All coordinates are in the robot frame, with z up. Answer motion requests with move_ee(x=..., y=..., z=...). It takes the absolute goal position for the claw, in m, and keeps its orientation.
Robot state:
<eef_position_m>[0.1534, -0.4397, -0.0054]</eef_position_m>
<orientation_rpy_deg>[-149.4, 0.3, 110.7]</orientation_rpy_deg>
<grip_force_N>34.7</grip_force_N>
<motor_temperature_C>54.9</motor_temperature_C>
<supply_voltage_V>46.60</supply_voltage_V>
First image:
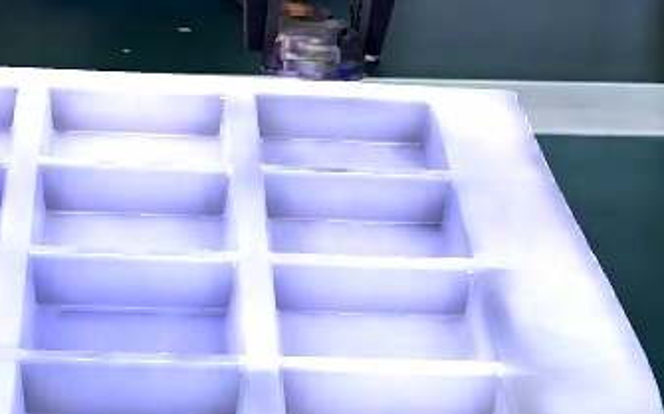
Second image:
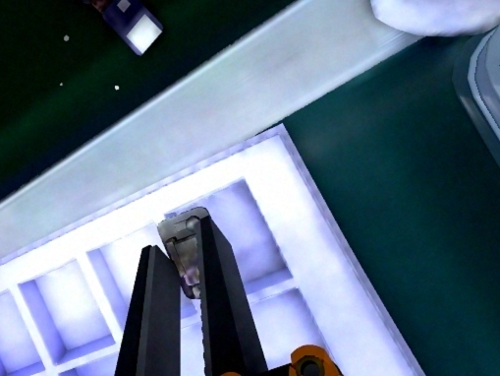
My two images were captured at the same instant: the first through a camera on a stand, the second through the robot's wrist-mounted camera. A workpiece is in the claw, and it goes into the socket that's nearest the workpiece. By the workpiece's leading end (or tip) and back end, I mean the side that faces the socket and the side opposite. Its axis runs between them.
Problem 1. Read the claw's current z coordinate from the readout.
-0.0054

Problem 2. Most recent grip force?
34.7 N
